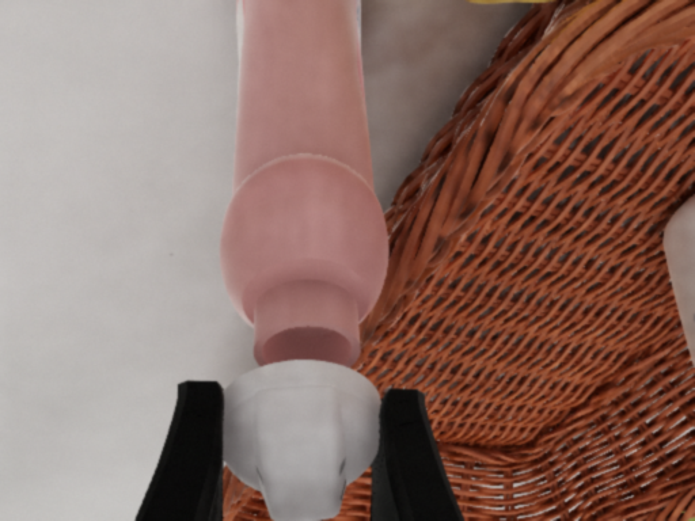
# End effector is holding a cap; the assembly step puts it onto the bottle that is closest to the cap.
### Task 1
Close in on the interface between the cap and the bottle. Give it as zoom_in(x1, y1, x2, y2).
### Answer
zoom_in(150, 231, 440, 521)
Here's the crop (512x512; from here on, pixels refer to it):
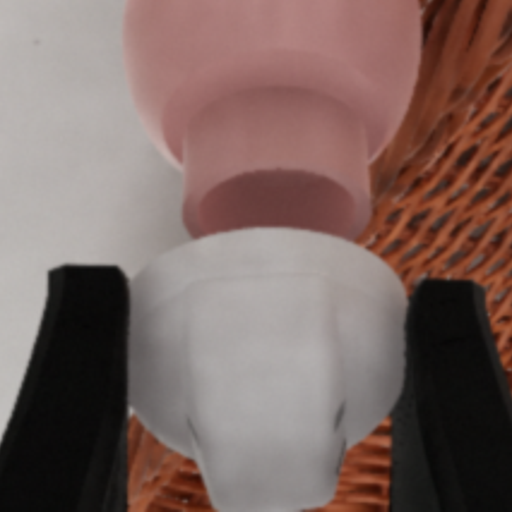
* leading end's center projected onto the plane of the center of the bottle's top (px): (262, 233)
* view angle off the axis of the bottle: 57°
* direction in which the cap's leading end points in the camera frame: [-0.07, -0.70, 0.71]
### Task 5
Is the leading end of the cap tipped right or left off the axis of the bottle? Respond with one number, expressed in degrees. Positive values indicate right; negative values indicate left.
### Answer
-1
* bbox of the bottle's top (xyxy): [180, 159, 371, 264]
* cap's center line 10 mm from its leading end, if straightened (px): (264, 405)
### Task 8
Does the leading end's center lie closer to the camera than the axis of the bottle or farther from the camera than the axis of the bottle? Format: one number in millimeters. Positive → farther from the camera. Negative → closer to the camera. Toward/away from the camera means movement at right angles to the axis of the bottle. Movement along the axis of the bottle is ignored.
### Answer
3.4
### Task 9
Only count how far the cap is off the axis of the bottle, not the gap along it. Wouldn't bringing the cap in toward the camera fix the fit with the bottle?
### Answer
Yes
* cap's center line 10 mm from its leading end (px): (266, 400)
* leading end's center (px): (263, 311)
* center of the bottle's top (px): (276, 214)
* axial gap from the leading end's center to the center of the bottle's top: 9.0 mm
